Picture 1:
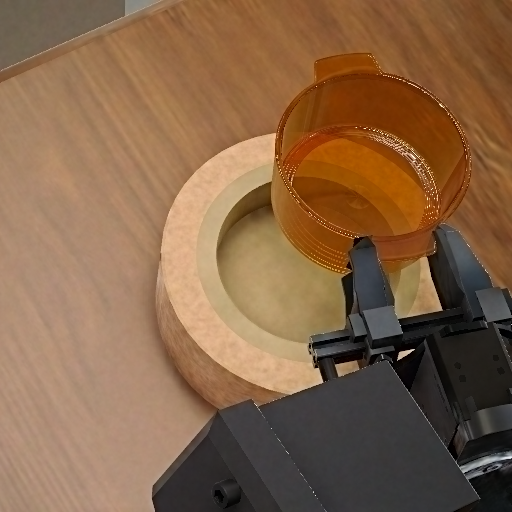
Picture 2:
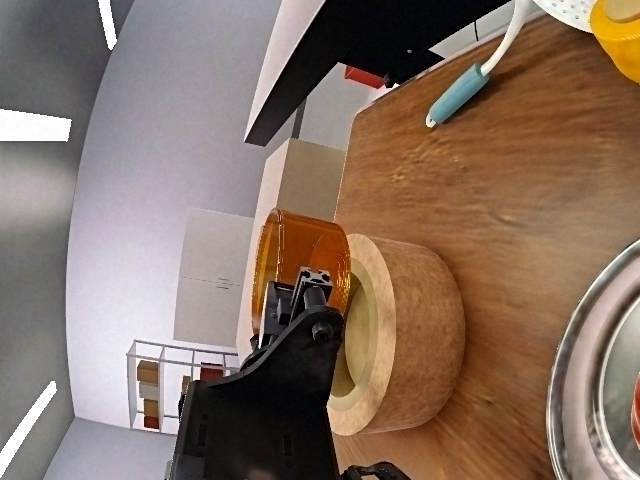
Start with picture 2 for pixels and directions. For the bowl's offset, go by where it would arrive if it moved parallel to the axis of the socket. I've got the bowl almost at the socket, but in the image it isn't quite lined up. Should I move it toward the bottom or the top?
bottom
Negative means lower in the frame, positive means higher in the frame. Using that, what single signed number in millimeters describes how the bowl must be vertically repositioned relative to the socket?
-31.9 mm
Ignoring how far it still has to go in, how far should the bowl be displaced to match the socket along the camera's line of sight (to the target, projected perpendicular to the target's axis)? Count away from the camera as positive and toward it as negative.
-1.0 mm
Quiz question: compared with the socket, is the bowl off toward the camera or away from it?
Away from it
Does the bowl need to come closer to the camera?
Yes.
